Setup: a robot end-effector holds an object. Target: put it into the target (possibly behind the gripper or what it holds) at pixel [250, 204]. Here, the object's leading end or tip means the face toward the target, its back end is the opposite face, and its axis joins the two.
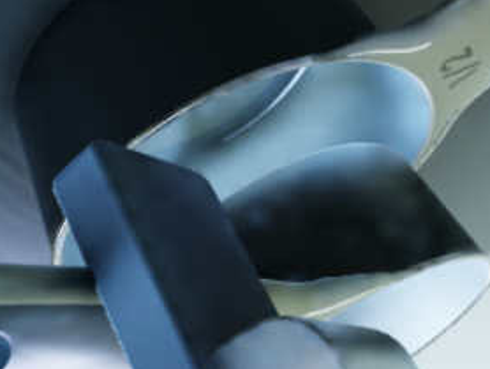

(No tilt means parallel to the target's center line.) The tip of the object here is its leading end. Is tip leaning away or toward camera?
toward
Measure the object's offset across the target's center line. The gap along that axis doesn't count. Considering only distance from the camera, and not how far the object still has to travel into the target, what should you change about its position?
Move it closer to the camera
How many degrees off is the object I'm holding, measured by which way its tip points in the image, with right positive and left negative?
-3.5°
